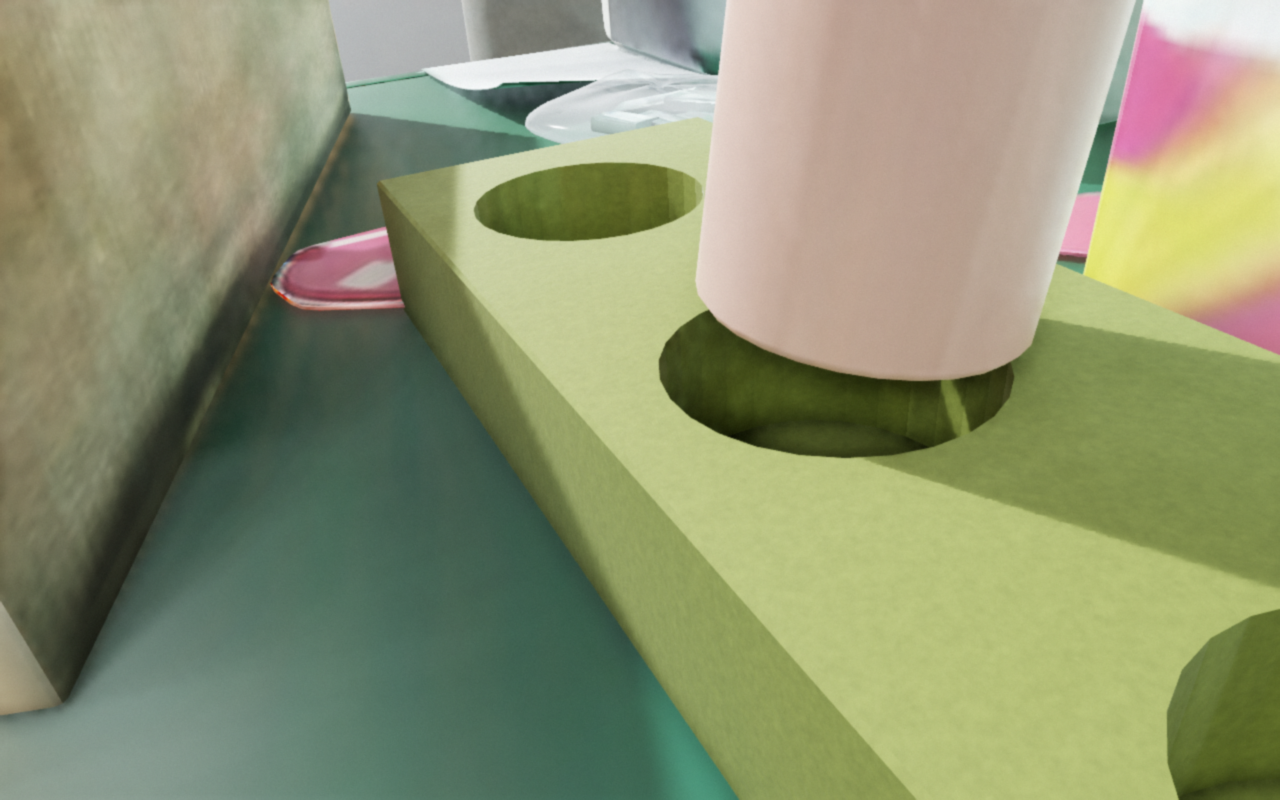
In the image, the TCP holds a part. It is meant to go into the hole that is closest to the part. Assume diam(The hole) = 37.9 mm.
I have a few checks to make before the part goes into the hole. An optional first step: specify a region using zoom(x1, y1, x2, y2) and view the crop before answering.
zoom(450, 0, 1100, 650)
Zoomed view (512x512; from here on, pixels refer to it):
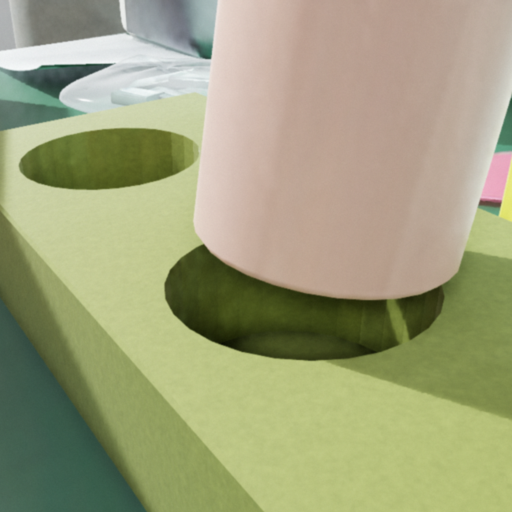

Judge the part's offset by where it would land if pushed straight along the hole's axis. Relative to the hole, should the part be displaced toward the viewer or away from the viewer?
Toward the viewer

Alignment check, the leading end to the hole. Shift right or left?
left

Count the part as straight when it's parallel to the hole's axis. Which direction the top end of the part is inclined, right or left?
It is inclined to the right.

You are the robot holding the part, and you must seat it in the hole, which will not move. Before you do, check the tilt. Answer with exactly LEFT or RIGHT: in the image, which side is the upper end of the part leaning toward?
RIGHT

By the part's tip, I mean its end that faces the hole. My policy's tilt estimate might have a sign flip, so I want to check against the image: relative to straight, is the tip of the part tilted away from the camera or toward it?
The tip is tilted toward the camera.

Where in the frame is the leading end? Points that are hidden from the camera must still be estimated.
[321, 243]

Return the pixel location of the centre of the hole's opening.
[299, 282]

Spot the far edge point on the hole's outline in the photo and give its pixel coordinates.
[303, 226]

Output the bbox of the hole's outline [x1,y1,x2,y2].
[164, 226, 442, 359]

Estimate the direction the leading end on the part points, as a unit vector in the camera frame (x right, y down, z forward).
[-0.08, 0.88, 0.47]

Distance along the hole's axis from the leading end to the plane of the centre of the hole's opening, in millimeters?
5.3 mm

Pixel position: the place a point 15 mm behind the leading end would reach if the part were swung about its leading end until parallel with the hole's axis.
[328, 137]

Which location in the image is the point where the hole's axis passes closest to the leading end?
[301, 248]

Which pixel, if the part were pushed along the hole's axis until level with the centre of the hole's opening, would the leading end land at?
[319, 277]
